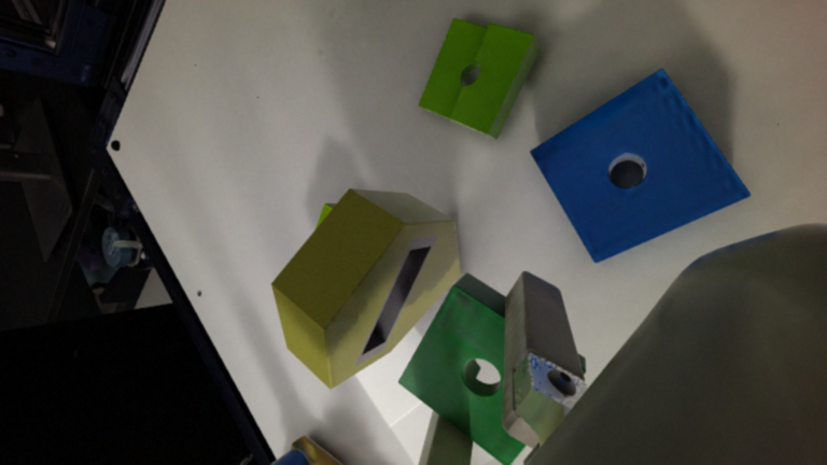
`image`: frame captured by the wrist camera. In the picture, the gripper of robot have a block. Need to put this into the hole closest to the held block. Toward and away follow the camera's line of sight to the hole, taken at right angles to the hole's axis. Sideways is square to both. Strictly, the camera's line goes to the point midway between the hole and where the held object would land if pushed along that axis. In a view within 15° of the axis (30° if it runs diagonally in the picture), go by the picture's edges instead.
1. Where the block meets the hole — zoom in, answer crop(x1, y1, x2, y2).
crop(280, 180, 540, 440)
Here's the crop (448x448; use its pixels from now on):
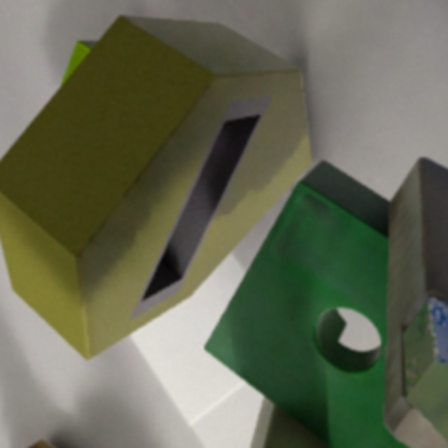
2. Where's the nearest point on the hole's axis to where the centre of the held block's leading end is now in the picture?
[262, 252]
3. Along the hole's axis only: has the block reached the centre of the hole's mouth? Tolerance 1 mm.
No
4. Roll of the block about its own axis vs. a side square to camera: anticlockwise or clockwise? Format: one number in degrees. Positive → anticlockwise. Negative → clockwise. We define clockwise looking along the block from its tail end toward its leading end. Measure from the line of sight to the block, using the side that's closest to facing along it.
31.7
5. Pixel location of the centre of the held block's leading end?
[262, 254]
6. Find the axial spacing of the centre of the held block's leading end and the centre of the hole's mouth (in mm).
22.4 mm
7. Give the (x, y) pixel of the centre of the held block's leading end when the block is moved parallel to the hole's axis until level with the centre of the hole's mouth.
[200, 209]
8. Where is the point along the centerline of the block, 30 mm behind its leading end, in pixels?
[356, 320]
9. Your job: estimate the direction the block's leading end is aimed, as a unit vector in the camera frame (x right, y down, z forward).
[-0.81, -0.51, 0.28]
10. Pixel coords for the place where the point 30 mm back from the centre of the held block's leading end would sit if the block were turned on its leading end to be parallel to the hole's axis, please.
[355, 322]
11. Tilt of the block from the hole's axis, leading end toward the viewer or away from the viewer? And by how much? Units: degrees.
Toward, 7.5 degrees
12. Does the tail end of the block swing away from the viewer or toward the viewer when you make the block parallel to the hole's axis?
Toward
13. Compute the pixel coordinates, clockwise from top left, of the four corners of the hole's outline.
[224, 121], [261, 114], [181, 279], [140, 302]
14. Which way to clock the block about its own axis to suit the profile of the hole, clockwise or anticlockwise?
Clockwise
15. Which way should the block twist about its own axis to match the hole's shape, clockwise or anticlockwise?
Clockwise
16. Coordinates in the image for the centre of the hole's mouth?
[201, 207]
